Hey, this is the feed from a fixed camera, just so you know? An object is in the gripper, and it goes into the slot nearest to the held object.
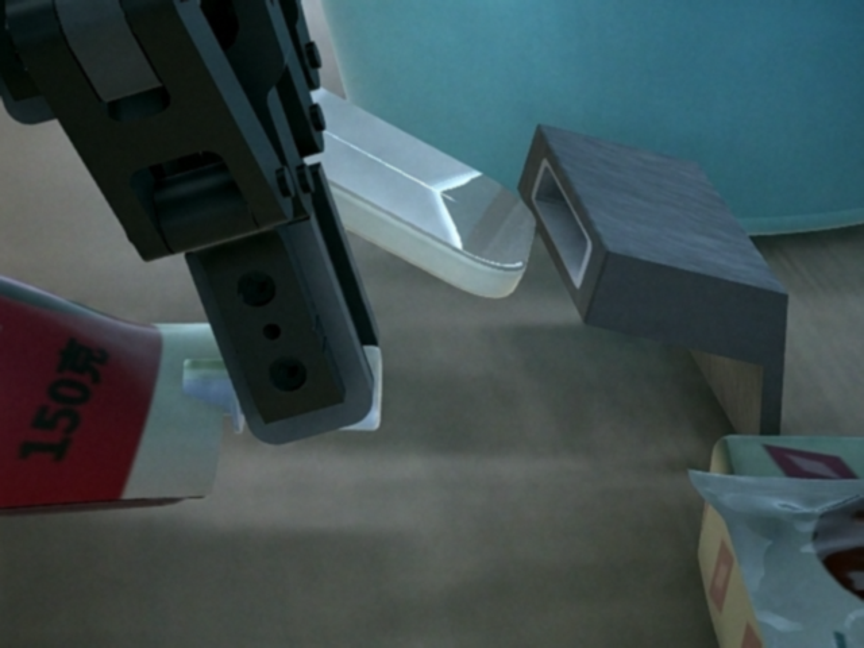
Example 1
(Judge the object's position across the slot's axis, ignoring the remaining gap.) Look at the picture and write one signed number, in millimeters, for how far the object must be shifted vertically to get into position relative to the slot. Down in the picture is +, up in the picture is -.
-9 mm
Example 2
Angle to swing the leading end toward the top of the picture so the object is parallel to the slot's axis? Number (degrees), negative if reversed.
15
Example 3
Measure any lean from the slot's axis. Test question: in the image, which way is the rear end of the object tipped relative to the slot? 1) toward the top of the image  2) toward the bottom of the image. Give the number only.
1
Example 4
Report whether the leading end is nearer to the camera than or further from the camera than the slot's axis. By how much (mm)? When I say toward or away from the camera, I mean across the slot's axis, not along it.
9 mm nearer
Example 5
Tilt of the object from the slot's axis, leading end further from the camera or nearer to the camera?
nearer
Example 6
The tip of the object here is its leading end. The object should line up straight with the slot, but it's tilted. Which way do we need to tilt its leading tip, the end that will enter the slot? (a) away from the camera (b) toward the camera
a
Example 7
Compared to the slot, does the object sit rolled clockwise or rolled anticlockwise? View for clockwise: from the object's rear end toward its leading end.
clockwise
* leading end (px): (525, 257)
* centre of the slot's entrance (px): (560, 220)
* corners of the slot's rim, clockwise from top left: (546, 162), (589, 242), (576, 282), (534, 200)
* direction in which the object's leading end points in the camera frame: [0.88, 0.47, 0.08]
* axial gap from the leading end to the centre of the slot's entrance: 8 mm
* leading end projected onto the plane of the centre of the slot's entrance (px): (560, 265)
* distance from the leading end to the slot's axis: 12 mm
